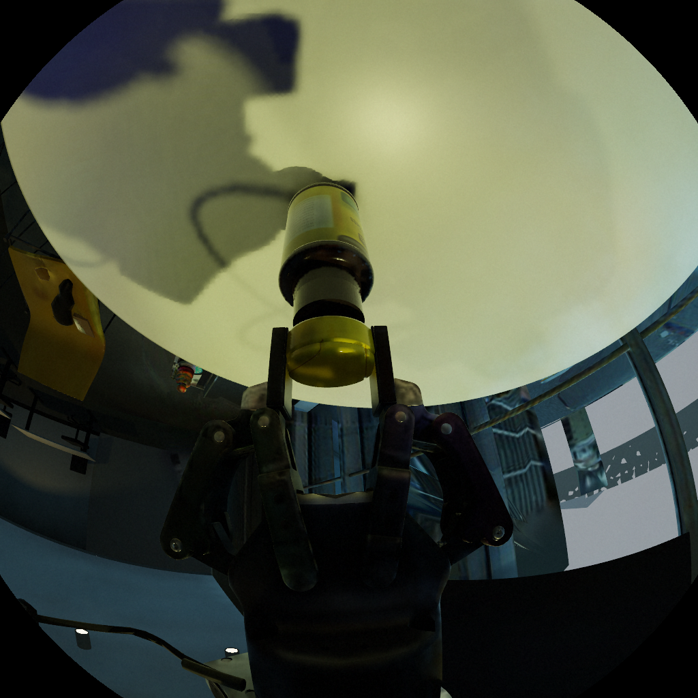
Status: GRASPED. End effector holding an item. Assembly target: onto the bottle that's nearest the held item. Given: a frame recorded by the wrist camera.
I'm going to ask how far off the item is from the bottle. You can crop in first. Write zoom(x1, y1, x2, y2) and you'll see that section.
zoom(250, 270, 380, 400)
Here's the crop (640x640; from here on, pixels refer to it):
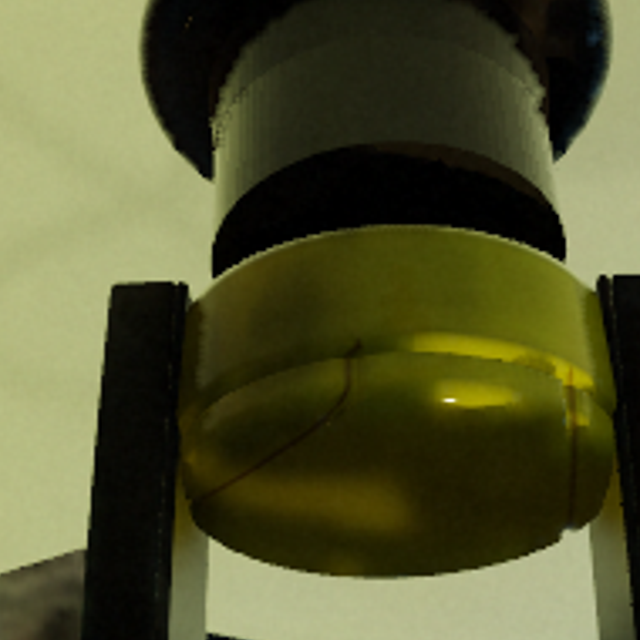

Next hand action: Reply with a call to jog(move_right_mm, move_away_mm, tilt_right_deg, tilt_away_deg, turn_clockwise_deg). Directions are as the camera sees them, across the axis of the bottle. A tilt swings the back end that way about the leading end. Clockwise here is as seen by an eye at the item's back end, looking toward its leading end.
jog(0.0, -6.2, 0, -5, 0)
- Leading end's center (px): (393,348)
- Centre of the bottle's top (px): (389,267)
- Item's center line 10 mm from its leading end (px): (397,443)
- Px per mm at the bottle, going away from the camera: 6.8
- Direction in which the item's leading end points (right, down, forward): [-0.07, -0.88, 0.48]
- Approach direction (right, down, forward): [-0.08, -0.83, 0.56]
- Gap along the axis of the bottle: 4.9 mm
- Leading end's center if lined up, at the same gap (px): (391,308)
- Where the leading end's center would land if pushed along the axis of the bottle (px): (391,307)
